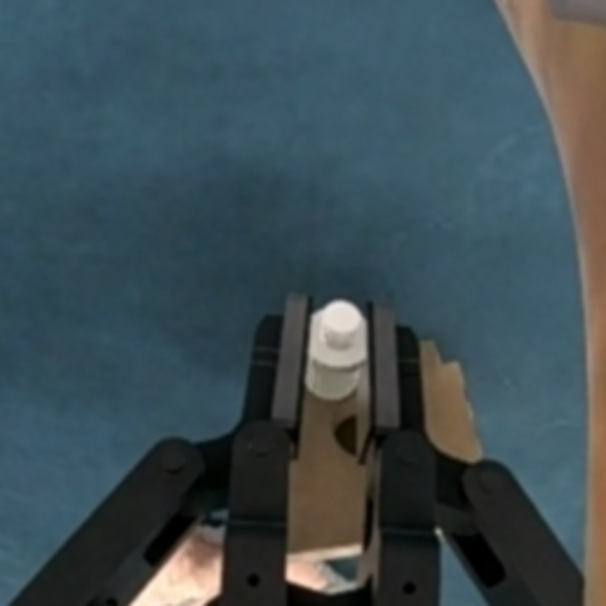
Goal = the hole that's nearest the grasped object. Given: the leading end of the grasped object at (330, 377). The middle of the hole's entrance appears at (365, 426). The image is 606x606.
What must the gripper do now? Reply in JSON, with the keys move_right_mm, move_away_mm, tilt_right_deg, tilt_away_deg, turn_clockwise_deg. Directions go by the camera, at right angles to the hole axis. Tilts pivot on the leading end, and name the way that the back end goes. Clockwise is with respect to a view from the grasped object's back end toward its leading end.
{"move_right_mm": 11.2, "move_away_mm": -7.3, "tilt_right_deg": -4, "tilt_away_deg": -8, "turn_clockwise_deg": 0}
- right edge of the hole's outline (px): (398, 429)
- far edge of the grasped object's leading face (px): (333, 354)
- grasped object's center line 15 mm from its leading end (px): (336, 347)
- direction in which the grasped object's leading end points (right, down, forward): [-0.07, 0.61, 0.79]
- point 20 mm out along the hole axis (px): (370, 402)
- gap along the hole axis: 1.68 cm
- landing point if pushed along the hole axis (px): (330, 399)
